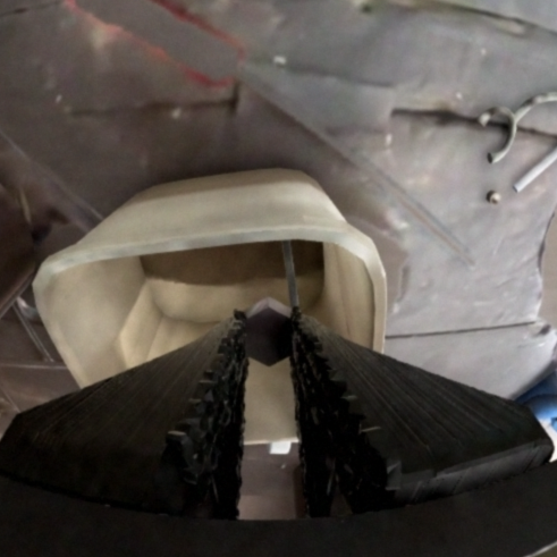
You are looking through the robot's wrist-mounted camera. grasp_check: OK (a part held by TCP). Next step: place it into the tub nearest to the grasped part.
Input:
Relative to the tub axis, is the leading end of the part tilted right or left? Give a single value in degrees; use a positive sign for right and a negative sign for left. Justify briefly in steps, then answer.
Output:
Leading end at [268, 325]
10 mm back along its center line: [269, 339]
If it were straight, that would be at [269, 348]
The difference has a component of 1.2 px left
At about 3.7 px/mm, that's 1.2 / 3.7 = 0.3 mm
Its back end leans asin(0.3 / 10) = 2° that way, so its leading end points right
=> 2

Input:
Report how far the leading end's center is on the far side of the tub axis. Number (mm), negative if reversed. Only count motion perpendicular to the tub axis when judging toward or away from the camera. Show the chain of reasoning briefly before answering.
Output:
Leading end at [268, 325], tub at [211, 369]
Gap along the axis ≈ 4.0 mm
Pushed straight in, it lands at [268, 316]
Its miss has a component of 56.9 px towards the camera
Scale that way ≈ 2.21 px/mm
Offset = 56.9 / 2.21 = 25.7 mm
=> -25.7

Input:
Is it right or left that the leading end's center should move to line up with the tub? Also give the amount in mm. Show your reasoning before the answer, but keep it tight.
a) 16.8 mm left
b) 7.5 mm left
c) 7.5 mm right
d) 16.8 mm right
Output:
Leading end at [268, 325], tub at [211, 369]
Gap along the axis ≈ 4.0 mm
Pushed straight in, it lands at [268, 316]
Its miss has a component of 52.3 px right
Scale that way ≈ 3.11 px/mm
Offset = 52.3 / 3.11 = 16.8 mm
=> a

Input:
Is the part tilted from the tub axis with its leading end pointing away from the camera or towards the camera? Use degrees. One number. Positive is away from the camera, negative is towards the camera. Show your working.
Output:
If it were straight, the part would be seen about 40° from end-on
It's seen about 23° from end-on
Its back end leans 40 - 23 = 17° towards the camera, so its leading end points away from the camera
=> 17
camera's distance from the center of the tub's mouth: 12.8 cm
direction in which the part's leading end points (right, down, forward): [-0.02, -0.14, 0.99]
